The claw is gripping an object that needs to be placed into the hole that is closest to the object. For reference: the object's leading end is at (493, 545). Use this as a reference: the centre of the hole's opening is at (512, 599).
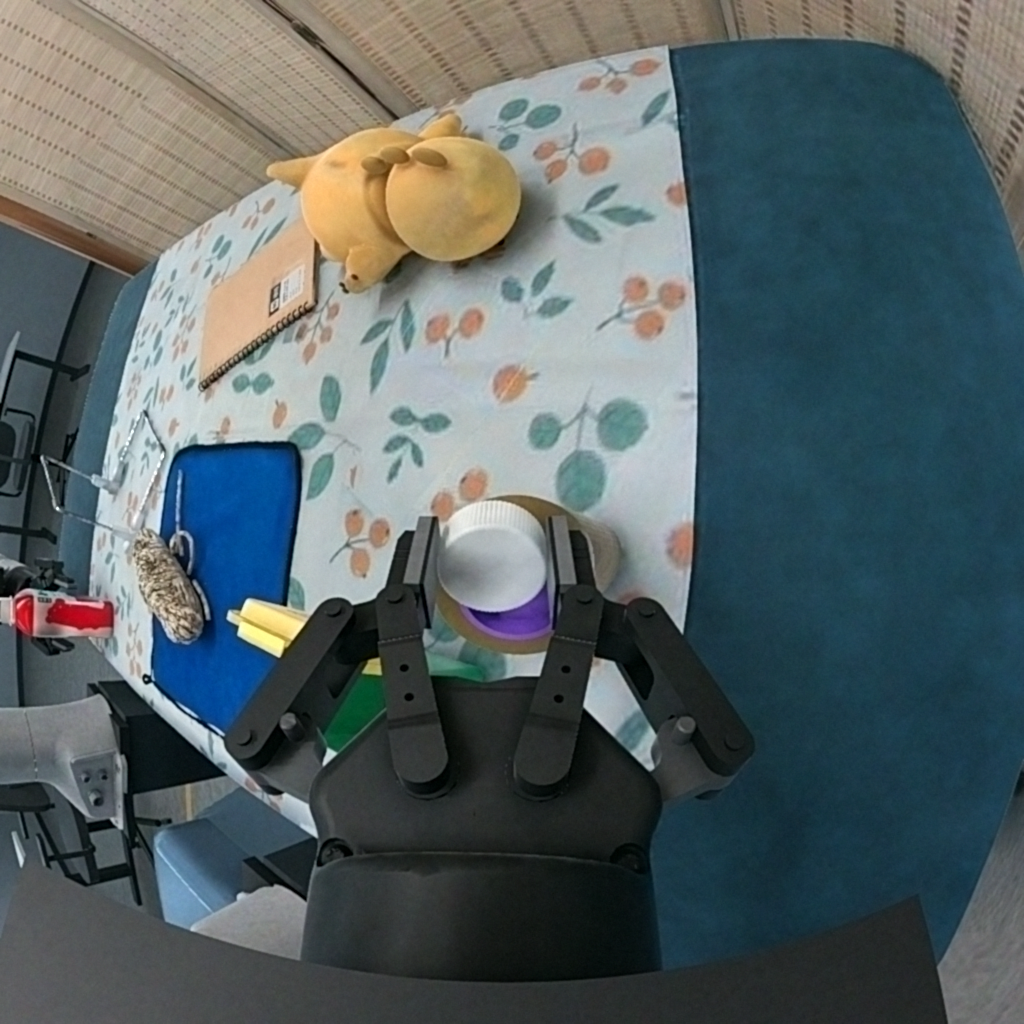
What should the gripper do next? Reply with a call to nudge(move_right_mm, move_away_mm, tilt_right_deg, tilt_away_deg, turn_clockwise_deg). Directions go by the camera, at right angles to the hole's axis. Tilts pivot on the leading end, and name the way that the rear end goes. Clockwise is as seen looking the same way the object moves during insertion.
nudge(11.8, 27.5, -6, 0, 0)
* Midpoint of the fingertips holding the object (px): (492, 544)
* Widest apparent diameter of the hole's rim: 98 px
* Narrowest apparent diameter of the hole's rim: 74 px
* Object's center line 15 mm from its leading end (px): (492, 569)
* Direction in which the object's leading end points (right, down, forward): [0.00, -0.53, 0.85]
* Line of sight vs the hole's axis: 41°
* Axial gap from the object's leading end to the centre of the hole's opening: 2.5 mm
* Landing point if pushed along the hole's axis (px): (494, 542)
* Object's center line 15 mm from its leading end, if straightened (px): (487, 569)
